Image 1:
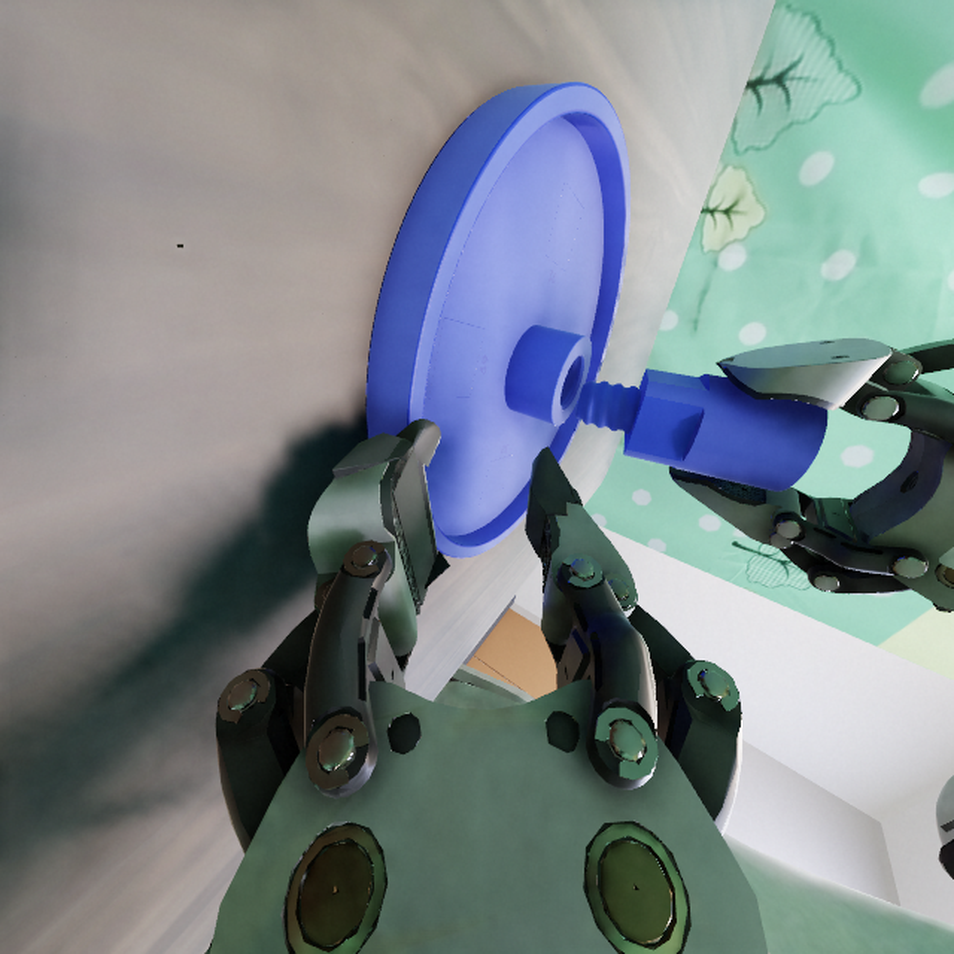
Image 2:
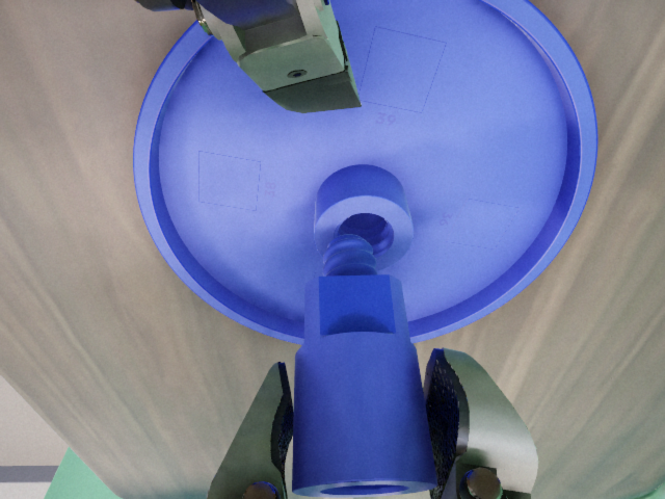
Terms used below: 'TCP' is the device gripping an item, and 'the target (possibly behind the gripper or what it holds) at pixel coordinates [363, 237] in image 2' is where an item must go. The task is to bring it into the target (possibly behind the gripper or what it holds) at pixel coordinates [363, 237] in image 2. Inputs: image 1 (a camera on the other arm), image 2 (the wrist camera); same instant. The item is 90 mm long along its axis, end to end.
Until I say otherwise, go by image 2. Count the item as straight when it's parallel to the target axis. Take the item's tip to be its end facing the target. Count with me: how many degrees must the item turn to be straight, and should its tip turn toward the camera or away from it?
13.7 degrees, away from the camera.
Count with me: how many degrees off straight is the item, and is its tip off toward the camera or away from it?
13.7 degrees, toward the camera.
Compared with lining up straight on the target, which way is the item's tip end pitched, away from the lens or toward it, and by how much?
Toward the lens, 13.7°
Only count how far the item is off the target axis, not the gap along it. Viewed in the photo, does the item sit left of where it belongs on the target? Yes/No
Yes
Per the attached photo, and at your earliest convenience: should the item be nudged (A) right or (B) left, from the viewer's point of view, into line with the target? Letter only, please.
A
